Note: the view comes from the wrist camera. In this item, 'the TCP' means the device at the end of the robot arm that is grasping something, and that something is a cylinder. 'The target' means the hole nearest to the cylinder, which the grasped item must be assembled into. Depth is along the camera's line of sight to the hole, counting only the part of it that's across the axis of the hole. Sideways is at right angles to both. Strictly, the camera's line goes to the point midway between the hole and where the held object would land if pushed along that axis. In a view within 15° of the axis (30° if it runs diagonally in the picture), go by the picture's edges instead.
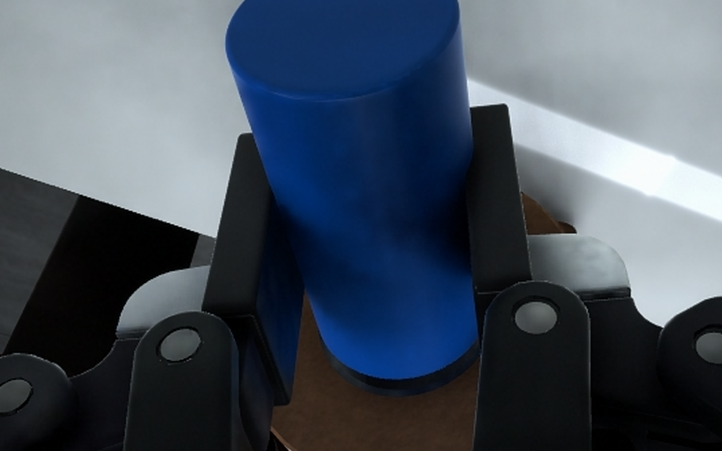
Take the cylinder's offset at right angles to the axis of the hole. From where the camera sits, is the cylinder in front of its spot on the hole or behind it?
in front

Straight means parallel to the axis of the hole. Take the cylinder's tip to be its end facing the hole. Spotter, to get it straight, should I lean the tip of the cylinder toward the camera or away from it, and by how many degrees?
Away from the camera, 5°

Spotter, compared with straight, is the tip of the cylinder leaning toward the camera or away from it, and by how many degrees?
Toward the camera, 5°

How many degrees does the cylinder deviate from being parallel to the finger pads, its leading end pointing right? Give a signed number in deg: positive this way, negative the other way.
0
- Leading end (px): x=402, y=307
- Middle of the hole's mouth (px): x=406, y=309
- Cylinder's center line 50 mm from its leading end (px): x=353, y=82
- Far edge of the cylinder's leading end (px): x=371, y=248
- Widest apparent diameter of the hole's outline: 172 px
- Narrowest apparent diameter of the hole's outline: 147 px
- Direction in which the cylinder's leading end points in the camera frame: [0.13, 0.66, 0.74]
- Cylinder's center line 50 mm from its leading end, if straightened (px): x=309, y=125
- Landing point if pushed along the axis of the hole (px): x=410, y=321
